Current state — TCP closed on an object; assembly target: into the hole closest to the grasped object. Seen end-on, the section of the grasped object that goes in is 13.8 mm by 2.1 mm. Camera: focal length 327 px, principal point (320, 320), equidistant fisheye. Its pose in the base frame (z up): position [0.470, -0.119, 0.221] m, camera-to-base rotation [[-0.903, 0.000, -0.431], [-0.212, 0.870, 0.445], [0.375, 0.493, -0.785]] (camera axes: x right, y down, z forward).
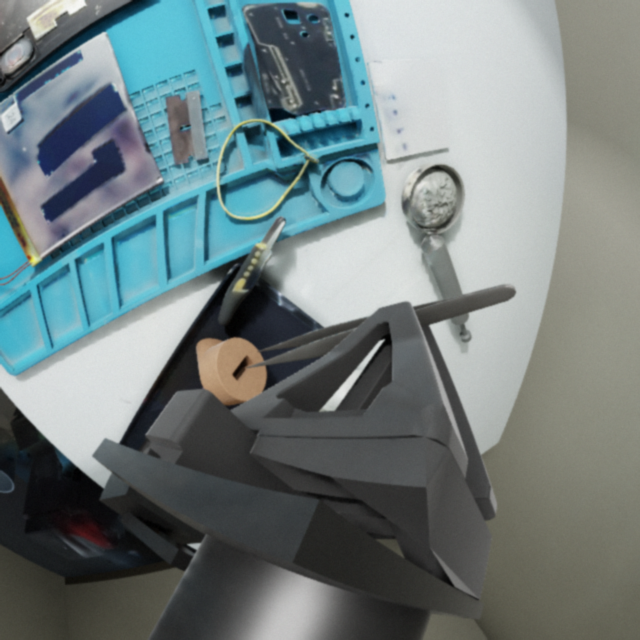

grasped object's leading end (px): (252, 359)
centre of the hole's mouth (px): (243, 368)
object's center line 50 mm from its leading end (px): (324, 341)
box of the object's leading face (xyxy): [245, 351, 258, 368]
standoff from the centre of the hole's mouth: 18.9 mm
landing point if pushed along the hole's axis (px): (231, 367)
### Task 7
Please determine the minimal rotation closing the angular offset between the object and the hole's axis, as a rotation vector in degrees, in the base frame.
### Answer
[4, -1, 2]
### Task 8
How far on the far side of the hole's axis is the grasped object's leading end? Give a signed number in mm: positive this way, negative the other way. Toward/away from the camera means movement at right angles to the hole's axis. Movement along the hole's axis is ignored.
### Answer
-8.3
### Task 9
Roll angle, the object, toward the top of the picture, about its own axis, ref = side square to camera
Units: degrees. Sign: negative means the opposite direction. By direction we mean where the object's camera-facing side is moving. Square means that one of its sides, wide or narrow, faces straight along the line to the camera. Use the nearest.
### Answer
-32
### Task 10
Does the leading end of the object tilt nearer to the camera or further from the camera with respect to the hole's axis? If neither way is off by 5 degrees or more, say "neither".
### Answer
neither
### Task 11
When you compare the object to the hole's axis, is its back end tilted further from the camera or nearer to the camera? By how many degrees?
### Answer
nearer, 1 degree
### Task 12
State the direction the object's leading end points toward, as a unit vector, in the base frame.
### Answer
[0.48, 0.63, -0.61]
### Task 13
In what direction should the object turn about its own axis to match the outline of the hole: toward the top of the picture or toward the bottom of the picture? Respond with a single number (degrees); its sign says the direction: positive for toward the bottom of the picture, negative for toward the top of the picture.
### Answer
-3
